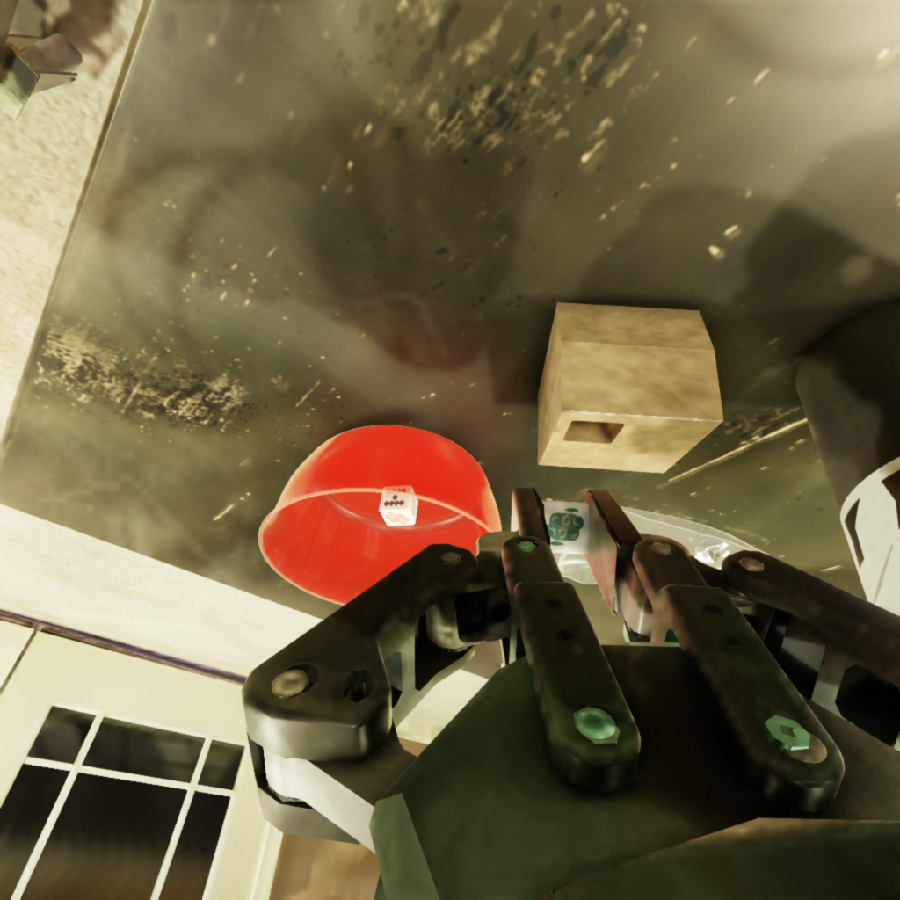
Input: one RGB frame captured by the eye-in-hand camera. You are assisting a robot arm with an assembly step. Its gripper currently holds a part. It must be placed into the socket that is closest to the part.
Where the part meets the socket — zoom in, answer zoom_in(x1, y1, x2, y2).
zoom_in(420, 350, 660, 590)
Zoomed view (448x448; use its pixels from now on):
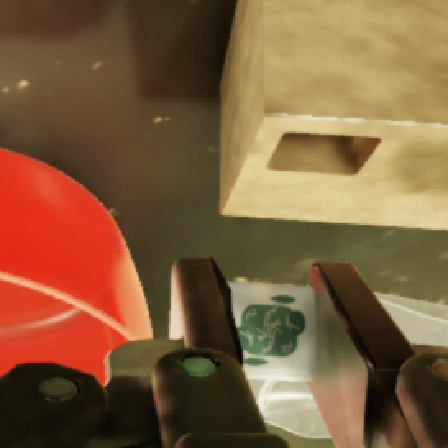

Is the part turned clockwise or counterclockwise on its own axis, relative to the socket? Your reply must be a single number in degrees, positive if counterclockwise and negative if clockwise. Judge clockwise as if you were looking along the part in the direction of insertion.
0

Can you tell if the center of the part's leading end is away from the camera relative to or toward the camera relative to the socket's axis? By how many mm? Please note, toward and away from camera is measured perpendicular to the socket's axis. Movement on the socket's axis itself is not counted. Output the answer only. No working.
toward, 2.9 mm

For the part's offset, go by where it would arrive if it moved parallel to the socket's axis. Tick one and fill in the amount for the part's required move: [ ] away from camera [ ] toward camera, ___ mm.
Away from camera, 2.9 mm

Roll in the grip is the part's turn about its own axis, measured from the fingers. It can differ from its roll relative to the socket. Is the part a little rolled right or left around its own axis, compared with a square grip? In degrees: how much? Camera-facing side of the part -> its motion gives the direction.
0 degrees

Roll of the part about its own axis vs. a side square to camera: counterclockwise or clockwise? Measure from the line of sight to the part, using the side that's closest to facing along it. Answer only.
clockwise

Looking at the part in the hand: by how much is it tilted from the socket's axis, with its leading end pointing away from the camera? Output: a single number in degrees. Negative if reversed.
-11

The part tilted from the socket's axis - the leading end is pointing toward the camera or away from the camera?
toward

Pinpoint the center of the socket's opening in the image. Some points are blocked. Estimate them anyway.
(321, 154)

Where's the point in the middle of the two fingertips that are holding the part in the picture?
(259, 312)

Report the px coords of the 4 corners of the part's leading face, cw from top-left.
(208, 288), (221, 280), (317, 285), (295, 293)

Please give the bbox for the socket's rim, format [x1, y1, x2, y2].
[264, 131, 383, 175]

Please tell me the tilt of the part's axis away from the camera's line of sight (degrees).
84 degrees

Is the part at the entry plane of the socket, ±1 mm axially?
no

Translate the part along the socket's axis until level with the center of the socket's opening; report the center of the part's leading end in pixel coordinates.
(259, 149)

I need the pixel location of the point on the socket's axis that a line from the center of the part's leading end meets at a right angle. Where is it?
(325, 292)
